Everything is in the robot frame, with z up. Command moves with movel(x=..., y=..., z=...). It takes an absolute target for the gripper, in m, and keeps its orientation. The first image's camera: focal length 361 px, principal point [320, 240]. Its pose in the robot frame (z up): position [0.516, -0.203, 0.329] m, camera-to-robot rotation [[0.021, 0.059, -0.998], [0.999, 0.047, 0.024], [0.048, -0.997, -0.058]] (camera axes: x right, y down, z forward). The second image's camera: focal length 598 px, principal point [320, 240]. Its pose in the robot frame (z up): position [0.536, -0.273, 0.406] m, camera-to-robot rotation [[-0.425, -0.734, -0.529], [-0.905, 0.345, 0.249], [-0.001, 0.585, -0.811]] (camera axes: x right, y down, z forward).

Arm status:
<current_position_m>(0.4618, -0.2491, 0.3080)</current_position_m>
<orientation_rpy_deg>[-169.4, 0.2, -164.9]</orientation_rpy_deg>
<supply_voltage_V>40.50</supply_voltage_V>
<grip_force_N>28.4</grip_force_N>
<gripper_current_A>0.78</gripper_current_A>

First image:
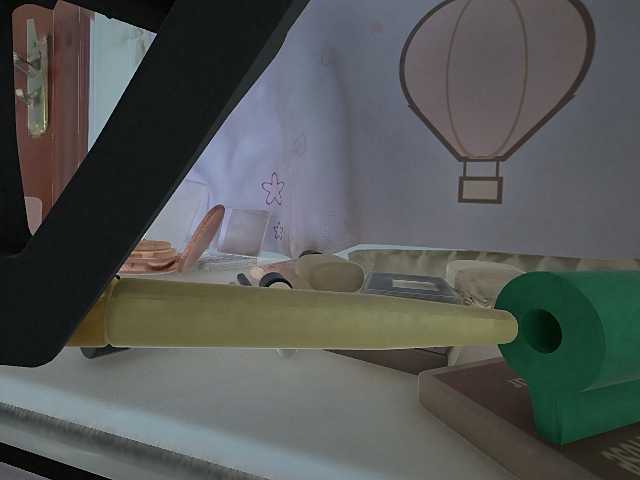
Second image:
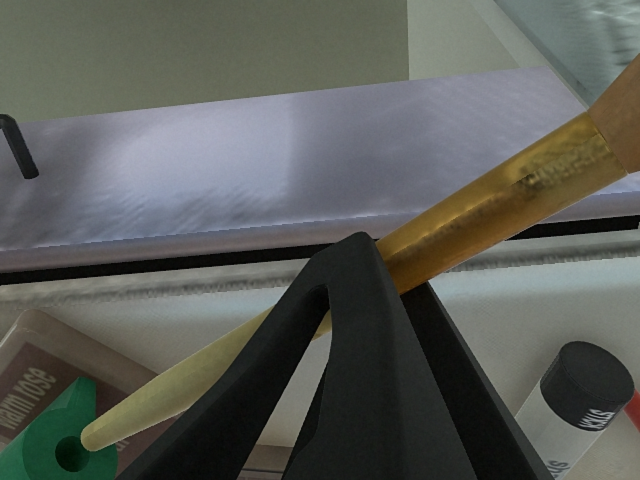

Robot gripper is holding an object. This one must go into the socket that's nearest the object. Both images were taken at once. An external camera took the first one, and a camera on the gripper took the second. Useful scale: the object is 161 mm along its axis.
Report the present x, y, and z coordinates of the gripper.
(0.4618, -0.2491, 0.3080)
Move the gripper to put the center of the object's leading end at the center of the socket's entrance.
movel(x=0.4564, y=-0.2379, z=0.3058)
